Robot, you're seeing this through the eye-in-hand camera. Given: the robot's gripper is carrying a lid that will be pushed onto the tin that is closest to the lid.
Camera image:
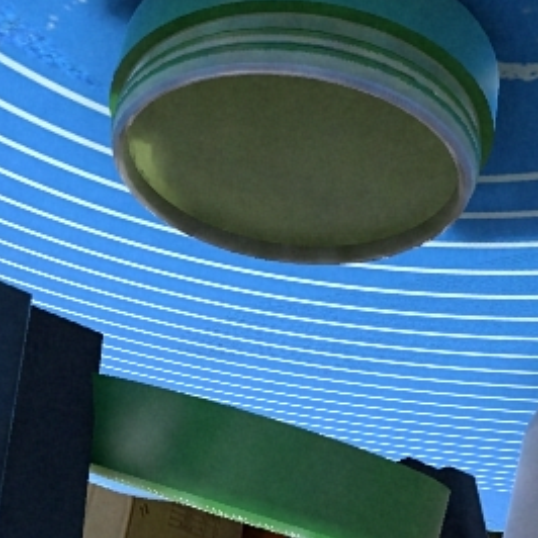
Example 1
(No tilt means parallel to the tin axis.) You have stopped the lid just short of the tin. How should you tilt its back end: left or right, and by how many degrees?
Right, 6°

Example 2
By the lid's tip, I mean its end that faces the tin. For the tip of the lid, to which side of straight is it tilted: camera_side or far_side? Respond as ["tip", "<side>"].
["tip", "camera_side"]

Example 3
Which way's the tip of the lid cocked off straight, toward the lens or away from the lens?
Toward

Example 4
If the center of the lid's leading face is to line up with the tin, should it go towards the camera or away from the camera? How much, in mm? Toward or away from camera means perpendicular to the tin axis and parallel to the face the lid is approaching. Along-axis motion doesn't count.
5.2 mm towards

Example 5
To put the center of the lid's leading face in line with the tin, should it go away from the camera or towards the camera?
Towards

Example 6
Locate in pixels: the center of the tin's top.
(283, 187)

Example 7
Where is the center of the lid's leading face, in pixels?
(234, 432)

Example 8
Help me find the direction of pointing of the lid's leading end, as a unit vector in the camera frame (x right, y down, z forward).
[0.29, -0.94, 0.15]

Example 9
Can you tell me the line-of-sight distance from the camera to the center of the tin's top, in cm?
9.4 cm

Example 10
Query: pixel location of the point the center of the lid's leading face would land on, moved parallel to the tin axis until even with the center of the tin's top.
(275, 208)

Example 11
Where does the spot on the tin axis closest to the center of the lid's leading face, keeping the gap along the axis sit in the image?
(241, 422)
